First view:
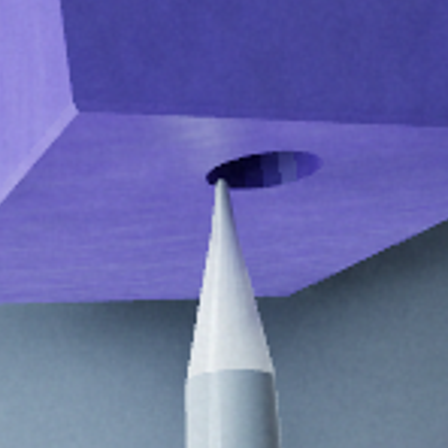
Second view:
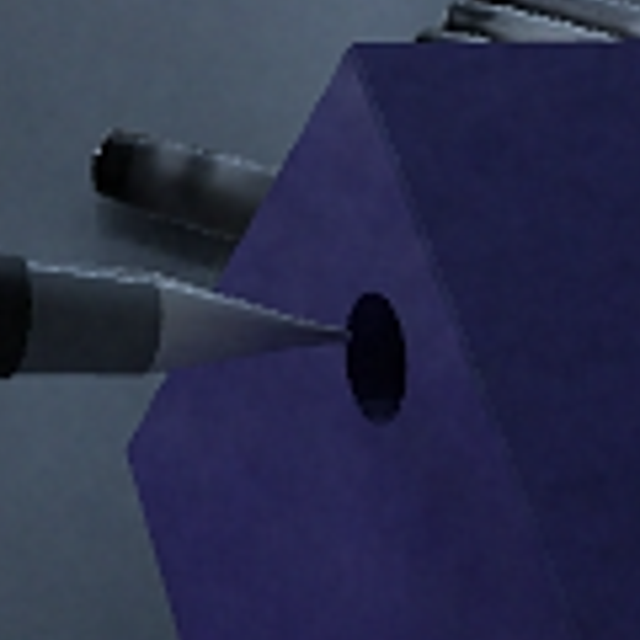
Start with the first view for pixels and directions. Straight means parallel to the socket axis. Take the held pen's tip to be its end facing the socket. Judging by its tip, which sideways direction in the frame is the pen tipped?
Right
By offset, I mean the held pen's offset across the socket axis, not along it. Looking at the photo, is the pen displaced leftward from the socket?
Yes
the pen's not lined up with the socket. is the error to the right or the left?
to the left
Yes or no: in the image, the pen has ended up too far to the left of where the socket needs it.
Yes
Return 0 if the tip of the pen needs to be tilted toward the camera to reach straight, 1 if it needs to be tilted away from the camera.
0
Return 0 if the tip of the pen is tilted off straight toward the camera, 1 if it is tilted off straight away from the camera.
1
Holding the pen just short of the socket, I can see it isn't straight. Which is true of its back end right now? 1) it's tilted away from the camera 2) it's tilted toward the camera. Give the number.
2
